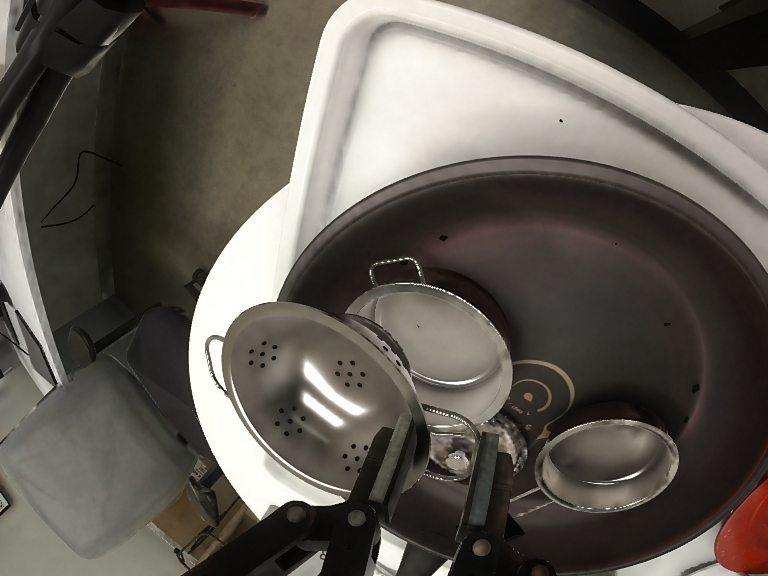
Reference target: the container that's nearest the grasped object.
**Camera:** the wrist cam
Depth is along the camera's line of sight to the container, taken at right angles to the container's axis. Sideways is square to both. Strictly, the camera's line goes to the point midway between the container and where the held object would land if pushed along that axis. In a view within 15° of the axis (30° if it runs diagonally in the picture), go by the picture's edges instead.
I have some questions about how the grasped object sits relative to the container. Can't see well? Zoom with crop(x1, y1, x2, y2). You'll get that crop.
crop(260, 130, 670, 540)
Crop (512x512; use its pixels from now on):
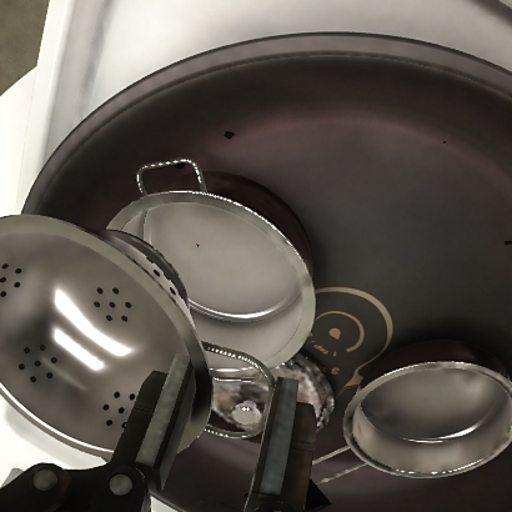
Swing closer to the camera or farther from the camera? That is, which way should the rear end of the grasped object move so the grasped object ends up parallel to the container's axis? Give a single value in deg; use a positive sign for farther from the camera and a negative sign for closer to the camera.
5
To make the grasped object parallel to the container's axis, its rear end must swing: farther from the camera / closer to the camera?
Farther
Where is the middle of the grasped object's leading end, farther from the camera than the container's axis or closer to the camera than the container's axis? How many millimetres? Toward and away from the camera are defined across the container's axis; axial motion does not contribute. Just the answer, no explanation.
3.7 mm closer
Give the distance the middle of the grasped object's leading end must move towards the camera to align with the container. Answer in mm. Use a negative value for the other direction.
-3.7
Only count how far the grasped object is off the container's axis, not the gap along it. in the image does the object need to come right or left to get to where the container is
right
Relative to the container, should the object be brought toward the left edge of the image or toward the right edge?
It should be brought toward the right edge.
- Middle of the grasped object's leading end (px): (120, 295)
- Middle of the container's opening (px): (199, 295)
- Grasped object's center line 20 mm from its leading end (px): (95, 323)
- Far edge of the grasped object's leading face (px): (95, 337)
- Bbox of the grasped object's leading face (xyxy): [59, 228, 189, 353]
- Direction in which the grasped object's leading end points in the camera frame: [0.40, -0.35, 0.85]
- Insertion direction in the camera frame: [0.40, -0.44, 0.81]
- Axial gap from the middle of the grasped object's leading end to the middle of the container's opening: 28.6 mm
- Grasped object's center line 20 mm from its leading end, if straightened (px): (95, 327)
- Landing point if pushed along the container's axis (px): (151, 256)
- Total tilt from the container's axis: 6 degrees
